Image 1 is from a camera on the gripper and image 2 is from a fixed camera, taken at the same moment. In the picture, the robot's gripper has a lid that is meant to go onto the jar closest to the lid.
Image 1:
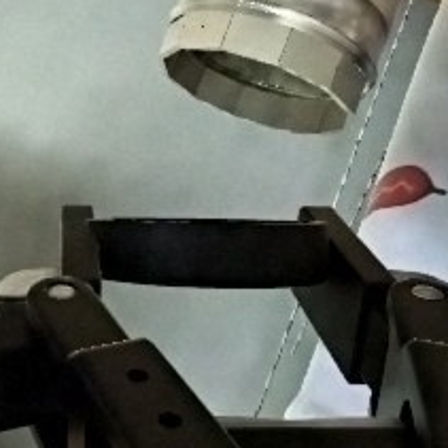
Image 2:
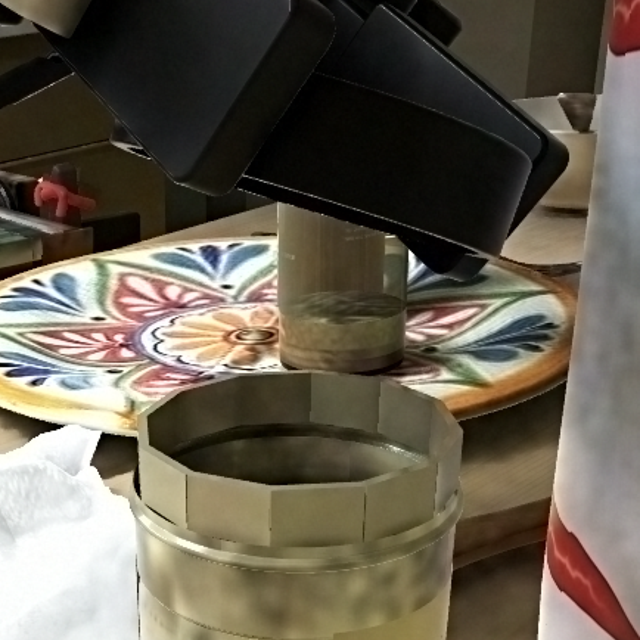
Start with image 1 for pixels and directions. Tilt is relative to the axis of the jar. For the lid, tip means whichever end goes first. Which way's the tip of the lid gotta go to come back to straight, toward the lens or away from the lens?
Away
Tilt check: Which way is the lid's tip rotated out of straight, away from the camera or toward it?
The tip is rotated 9° toward the camera.
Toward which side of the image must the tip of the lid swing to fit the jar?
Right
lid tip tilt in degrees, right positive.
-21
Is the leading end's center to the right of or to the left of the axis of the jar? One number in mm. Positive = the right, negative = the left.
0.0
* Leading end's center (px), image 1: [203, 220]
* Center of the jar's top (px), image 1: [251, 93]
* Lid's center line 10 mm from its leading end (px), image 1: [203, 267]
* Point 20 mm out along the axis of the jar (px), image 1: [219, 177]
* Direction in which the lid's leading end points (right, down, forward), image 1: [0.01, -1.00, 0.07]
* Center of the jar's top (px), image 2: [293, 422]
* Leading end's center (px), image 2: [300, 201]
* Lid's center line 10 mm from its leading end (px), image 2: [327, 120]
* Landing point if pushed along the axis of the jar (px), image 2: [295, 423]
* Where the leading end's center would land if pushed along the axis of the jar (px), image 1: [251, 93]
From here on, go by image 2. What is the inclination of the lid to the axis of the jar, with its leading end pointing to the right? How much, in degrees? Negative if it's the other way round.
-18
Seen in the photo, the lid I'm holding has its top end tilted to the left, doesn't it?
No
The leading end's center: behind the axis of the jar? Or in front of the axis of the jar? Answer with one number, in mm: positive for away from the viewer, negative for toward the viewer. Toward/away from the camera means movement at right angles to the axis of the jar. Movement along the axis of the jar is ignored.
-0.2
